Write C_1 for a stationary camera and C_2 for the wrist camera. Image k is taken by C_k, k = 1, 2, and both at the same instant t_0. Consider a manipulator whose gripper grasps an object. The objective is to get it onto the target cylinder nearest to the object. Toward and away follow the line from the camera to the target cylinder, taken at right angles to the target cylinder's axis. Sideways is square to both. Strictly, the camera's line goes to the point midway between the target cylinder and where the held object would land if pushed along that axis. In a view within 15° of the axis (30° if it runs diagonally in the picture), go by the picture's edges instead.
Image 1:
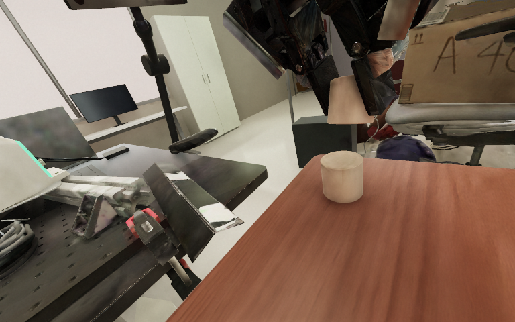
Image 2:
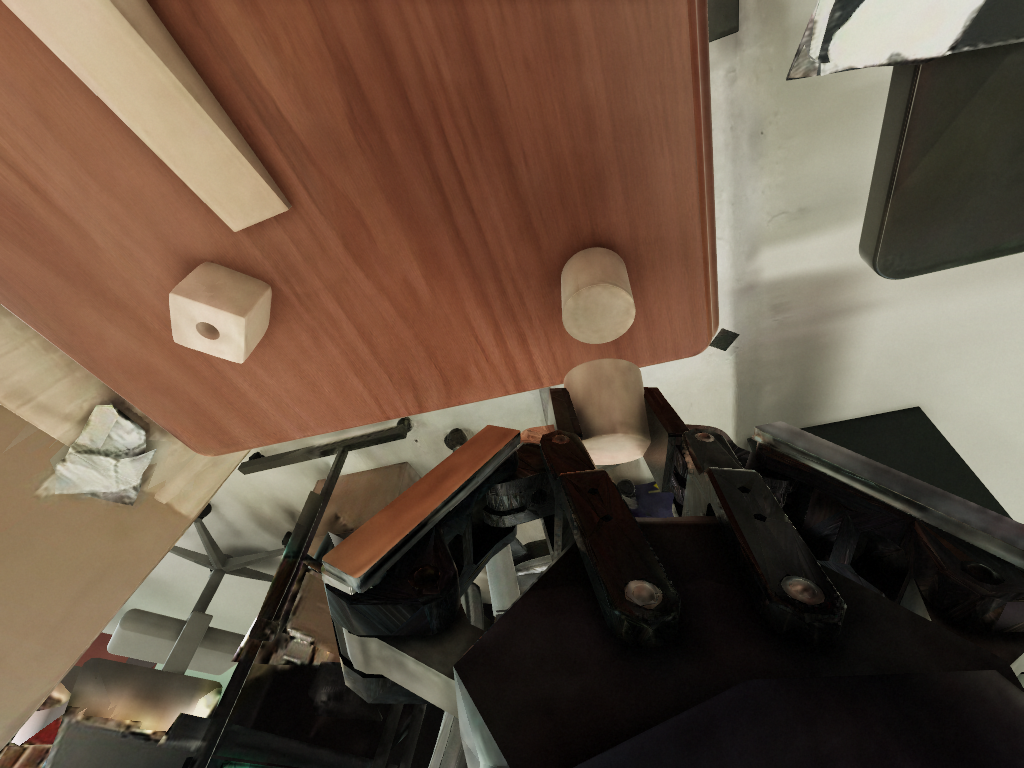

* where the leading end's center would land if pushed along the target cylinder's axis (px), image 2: (596, 340)
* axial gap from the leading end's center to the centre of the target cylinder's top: 23 mm

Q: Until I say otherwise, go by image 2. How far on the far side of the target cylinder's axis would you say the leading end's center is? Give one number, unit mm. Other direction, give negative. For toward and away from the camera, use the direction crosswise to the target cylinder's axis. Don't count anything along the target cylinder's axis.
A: 12

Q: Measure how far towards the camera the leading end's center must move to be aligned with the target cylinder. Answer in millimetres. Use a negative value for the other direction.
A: 12
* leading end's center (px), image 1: (349, 123)

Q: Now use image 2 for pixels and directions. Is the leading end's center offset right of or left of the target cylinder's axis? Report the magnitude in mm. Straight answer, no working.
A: left, 2 mm

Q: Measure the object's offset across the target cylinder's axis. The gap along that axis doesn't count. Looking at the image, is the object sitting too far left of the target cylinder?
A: Yes

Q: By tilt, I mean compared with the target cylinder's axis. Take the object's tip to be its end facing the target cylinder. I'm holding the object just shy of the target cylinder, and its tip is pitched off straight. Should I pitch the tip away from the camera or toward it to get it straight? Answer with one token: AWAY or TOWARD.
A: AWAY

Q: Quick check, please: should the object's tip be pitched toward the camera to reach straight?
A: No
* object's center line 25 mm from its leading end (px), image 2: (609, 439)
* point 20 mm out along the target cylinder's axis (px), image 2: (603, 348)
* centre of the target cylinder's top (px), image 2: (598, 316)
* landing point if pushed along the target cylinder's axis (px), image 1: (350, 152)
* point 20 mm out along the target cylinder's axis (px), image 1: (339, 133)
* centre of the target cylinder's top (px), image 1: (340, 159)
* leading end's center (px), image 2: (601, 378)
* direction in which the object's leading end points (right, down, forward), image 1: [0.04, 0.97, 0.25]

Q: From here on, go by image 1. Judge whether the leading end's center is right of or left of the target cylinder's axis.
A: right

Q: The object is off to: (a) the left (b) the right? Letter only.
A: b
